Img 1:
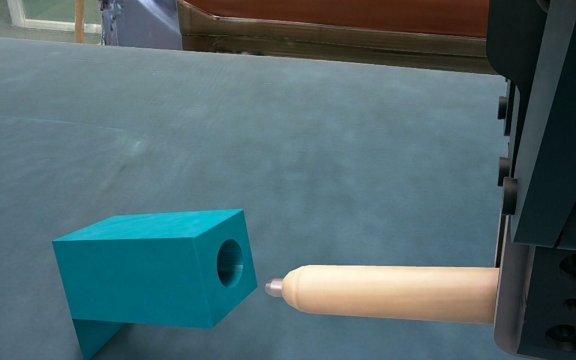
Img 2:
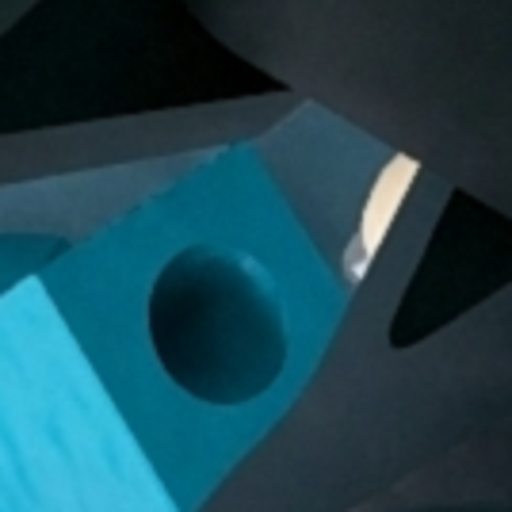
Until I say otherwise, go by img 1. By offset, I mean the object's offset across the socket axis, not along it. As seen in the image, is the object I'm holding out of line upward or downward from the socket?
downward
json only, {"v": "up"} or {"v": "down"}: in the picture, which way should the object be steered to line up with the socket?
{"v": "up"}
